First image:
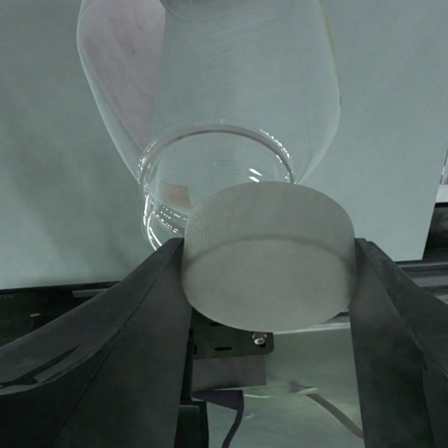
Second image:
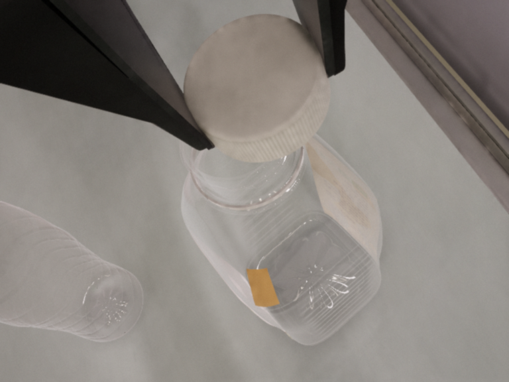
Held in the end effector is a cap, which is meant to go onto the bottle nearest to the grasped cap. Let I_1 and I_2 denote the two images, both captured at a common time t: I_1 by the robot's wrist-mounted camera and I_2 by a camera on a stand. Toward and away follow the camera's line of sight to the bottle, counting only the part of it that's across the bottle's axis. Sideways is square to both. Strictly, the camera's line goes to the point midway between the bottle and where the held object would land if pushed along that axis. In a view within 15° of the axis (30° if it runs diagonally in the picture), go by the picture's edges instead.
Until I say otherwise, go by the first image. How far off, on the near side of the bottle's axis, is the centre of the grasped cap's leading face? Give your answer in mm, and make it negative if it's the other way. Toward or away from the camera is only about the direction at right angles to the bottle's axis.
+2

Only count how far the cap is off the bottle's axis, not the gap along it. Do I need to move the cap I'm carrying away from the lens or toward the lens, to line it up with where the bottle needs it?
I need to move it away from the lens.

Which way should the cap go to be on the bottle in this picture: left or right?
left

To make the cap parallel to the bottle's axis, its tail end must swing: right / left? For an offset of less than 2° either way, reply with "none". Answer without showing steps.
right

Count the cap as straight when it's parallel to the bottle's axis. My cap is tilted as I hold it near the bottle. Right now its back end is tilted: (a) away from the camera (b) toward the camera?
a

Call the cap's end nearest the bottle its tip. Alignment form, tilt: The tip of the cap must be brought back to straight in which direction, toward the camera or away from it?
The tip must be brought back 5° away from the camera.
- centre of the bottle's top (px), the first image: x=218, y=231
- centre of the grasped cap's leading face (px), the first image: x=270, y=238
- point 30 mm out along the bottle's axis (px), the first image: x=218, y=328
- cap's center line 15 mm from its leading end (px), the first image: x=269, y=287
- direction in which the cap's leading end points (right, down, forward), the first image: [0.00, -0.78, 0.62]
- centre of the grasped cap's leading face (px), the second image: x=263, y=100
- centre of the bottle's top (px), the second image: x=232, y=130
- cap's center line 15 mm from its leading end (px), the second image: x=249, y=74
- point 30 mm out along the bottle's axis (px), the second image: x=200, y=72
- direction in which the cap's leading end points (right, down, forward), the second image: [0.29, 0.30, 0.91]
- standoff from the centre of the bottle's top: 5 mm
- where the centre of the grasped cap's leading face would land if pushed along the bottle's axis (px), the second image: x=266, y=109
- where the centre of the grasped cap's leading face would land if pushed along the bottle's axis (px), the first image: x=269, y=224

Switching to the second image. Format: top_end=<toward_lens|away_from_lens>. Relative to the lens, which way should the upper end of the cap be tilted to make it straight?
top_end=away_from_lens

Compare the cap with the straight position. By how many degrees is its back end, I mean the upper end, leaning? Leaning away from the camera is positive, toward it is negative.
-5°
